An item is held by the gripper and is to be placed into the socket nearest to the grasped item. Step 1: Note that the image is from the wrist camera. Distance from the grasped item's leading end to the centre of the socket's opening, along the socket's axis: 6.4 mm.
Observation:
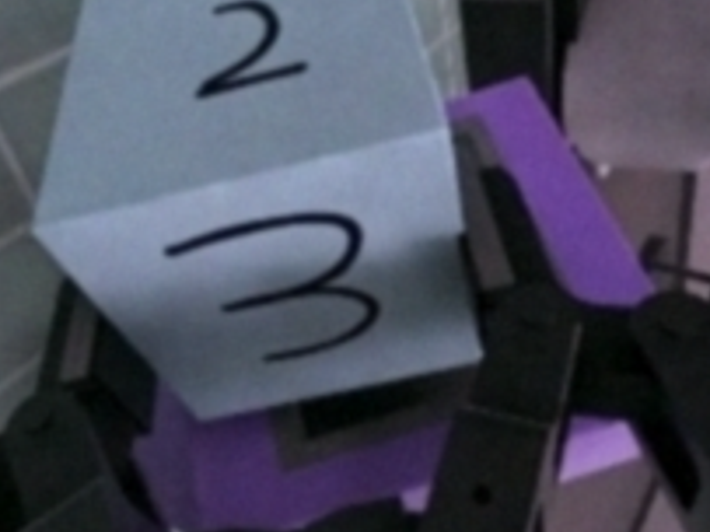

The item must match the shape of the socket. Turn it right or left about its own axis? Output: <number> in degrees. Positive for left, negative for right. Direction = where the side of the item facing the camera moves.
-7

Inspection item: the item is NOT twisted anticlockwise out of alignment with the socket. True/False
True

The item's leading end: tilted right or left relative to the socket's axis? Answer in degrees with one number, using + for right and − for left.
0

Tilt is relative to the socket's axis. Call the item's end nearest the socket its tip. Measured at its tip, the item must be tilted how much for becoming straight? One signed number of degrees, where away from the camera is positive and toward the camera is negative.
+6°

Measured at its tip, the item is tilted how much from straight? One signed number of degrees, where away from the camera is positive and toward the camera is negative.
-6°

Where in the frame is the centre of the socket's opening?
[392, 270]

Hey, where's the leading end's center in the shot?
[323, 269]

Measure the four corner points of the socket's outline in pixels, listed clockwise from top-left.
[244, 204], [468, 131], [578, 353], [297, 444]

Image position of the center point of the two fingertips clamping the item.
[288, 223]

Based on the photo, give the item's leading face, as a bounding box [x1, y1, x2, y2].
[199, 146, 482, 422]

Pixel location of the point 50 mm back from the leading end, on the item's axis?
[262, 121]

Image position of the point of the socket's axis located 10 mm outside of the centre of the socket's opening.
[387, 249]

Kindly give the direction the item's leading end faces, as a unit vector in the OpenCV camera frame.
[0.21, 0.60, 0.77]

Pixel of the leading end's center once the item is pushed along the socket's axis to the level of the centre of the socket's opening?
[328, 282]

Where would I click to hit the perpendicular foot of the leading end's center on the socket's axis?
[389, 257]

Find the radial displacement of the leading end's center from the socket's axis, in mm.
16.9 mm
